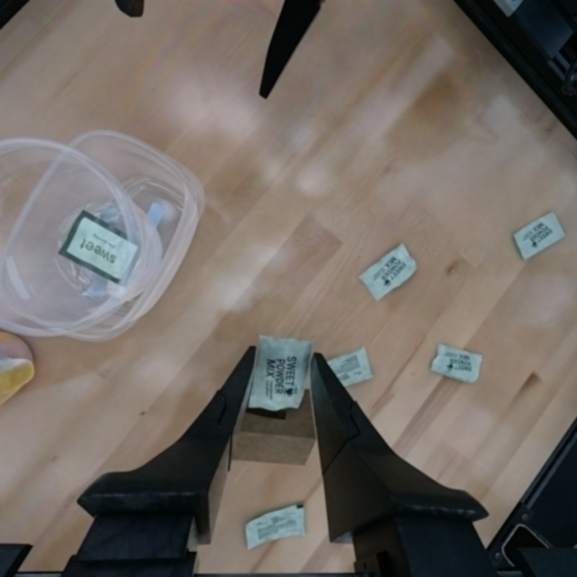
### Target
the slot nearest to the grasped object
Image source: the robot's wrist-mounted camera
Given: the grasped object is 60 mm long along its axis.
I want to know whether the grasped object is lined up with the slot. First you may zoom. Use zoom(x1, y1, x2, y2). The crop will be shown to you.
zoom(200, 320, 320, 440)
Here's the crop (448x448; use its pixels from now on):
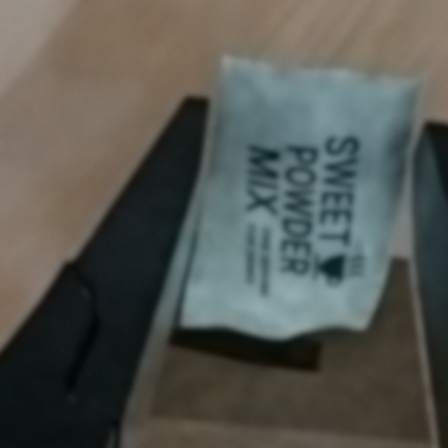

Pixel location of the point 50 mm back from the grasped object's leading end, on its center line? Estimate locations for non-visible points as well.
[319, 117]

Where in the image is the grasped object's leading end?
[273, 330]

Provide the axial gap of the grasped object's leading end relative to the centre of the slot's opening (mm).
10.1 mm

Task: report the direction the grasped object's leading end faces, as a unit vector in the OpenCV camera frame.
[-0.17, 0.89, 0.41]

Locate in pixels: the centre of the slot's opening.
[235, 346]

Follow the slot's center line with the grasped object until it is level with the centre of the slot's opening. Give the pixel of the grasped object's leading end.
[264, 365]

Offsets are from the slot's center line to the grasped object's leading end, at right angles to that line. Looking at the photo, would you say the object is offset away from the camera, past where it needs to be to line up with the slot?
No

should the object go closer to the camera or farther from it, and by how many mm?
farther from the camera, 2.0 mm
